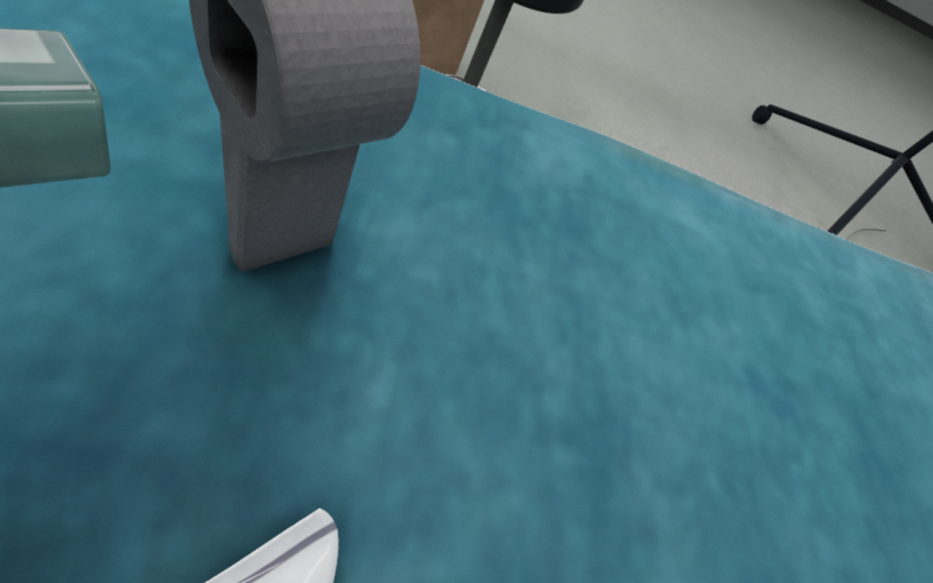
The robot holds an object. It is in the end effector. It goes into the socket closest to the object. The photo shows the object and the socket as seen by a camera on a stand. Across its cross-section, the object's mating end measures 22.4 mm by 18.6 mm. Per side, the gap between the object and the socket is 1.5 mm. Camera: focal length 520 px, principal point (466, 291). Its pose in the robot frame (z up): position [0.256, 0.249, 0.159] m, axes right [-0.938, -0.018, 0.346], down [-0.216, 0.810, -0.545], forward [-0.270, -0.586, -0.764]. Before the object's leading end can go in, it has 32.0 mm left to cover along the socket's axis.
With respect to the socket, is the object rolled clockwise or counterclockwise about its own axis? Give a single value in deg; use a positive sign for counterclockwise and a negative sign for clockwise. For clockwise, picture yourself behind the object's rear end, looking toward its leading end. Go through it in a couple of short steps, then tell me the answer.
Across its leading end, its midline runs from (80, 56) to (94, 147)
Matched to the socket, that would run from (82, 58) to (93, 145)
So it's rolled about 5° counterclockwise
Final answer: 5
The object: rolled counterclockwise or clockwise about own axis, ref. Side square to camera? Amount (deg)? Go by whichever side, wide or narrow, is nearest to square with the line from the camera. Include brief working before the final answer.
Across its leading end, its midline runs from (80, 56) to (94, 147)
Square to the camera, that would run from (72, 49) to (102, 157)
So it's rolled about 32° clockwise
Final answer: 32° clockwise
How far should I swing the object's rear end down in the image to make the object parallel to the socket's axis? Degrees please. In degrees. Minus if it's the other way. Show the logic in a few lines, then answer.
Leading end at (88, 104)
10 mm back along its center line: (18, 107)
If it were straight, that would be at (20, 112)
The difference has a component of 5.3 px up in the image
At about 6.65 px/mm, that's 5.3 / 6.65 = 0.8 mm
Its rear end leans asin(0.8 / 10) = 5° that way, so its leading end points down in the image
Final answer: 5
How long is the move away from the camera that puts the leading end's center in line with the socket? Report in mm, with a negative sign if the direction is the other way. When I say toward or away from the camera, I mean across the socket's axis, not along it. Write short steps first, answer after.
Leading end at (88, 104), socket at (231, 52)
Gap along the axis ≈ 32.0 mm
Pushed straight in, it lands at (259, 86)
Its miss has a component of 19.1 px closer to the camera
Scale that way ≈ 1.61 px/mm
Offset = 19.1 / 1.61 = 11.9 mm
Final answer: 11.9
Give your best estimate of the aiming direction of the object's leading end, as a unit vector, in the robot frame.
[-0.79, -0.61, -0.10]
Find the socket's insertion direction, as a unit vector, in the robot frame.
[-0.79, -0.62, 0.00]
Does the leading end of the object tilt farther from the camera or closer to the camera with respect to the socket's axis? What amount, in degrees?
3° farther
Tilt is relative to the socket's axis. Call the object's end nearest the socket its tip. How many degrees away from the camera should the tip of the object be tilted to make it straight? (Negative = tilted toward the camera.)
-3°
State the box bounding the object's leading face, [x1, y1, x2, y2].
[60, 22, 114, 183]
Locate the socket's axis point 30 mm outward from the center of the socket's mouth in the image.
(76, 62)
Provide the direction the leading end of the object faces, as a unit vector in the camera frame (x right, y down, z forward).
[0.71, -0.27, 0.65]
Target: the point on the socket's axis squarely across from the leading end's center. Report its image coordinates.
(64, 63)
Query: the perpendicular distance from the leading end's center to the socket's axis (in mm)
14.0
